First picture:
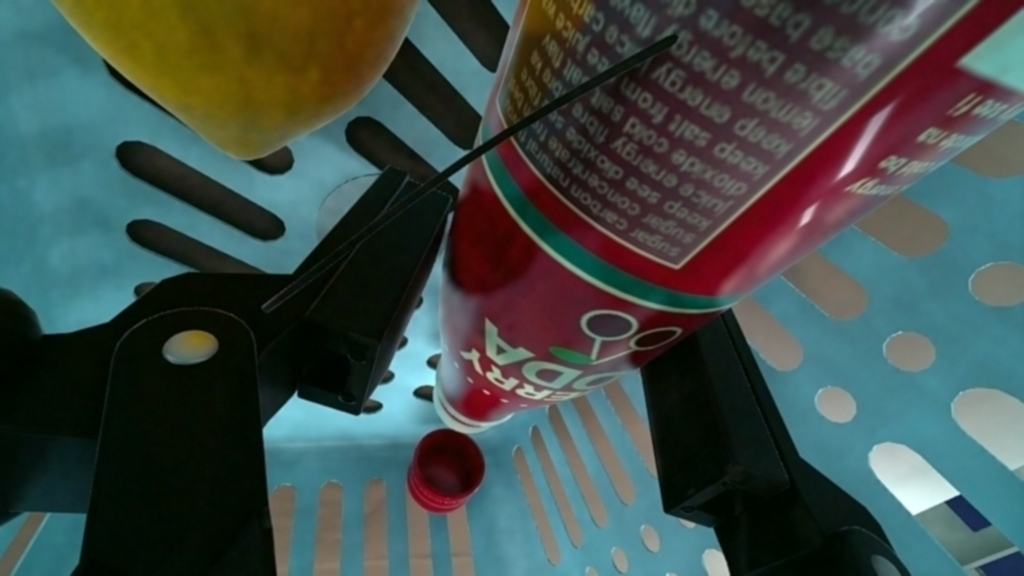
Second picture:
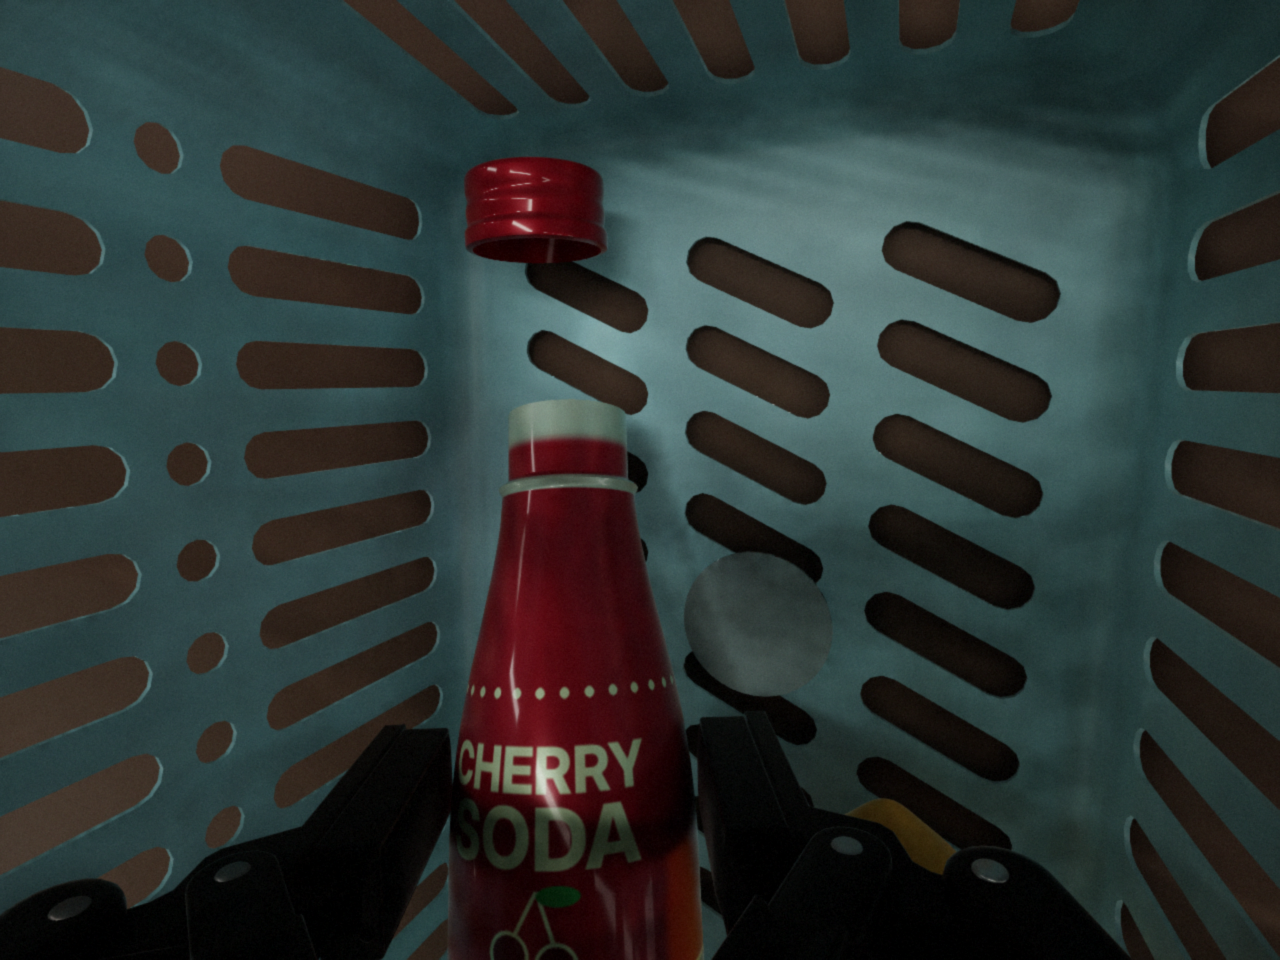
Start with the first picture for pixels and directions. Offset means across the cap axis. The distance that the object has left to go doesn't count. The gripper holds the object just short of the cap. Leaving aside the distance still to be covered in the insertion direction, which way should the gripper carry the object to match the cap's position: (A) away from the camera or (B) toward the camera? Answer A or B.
B
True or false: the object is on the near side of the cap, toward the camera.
False
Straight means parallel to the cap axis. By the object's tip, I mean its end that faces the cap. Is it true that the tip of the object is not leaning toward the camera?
Yes
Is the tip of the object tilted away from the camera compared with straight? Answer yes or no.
yes
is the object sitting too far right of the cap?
no
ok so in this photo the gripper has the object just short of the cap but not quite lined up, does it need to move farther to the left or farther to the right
farther to the right
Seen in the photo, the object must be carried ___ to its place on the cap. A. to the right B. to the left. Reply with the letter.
A
